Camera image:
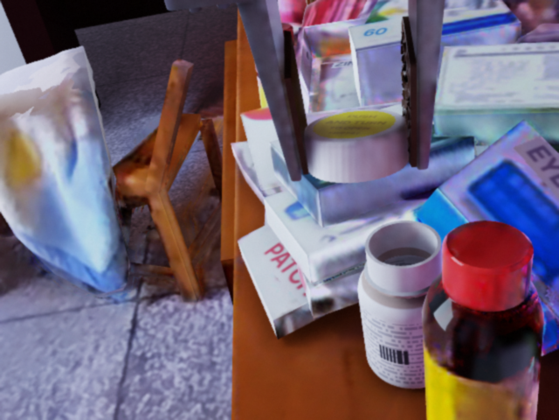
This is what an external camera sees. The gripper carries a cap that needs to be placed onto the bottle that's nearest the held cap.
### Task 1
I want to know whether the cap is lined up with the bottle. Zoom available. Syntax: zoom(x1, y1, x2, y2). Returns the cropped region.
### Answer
zoom(170, 80, 470, 380)
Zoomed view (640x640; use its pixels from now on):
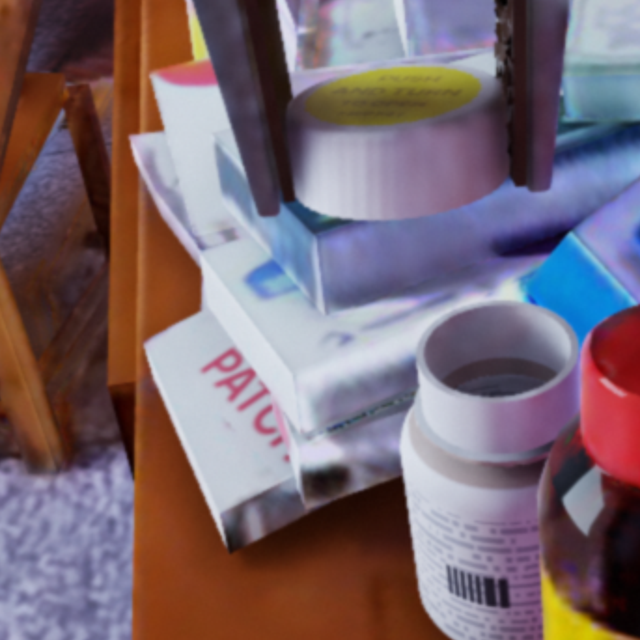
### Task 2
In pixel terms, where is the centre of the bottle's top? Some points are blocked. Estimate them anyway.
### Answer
(496, 349)
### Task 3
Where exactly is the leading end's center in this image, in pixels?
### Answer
(400, 176)
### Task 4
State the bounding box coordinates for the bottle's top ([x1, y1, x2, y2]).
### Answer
[417, 300, 577, 401]
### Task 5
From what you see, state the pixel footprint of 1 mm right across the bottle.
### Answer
5.3
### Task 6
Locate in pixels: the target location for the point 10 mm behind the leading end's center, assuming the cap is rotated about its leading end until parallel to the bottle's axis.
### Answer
(395, 127)
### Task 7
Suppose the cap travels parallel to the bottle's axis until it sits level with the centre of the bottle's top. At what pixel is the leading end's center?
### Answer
(424, 374)
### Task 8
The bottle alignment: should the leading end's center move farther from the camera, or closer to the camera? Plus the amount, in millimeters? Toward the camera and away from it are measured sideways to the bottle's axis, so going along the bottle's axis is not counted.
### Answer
5.7 mm farther
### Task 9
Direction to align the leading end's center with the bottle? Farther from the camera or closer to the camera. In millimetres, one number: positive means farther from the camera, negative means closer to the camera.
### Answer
5.7
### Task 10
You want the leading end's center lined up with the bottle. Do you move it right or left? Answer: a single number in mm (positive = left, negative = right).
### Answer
-14.1
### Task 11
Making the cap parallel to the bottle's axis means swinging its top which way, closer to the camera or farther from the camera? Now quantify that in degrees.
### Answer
10.8° closer
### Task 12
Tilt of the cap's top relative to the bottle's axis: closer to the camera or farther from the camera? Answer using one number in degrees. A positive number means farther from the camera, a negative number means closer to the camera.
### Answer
10.8
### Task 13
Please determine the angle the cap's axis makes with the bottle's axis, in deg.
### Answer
10.8
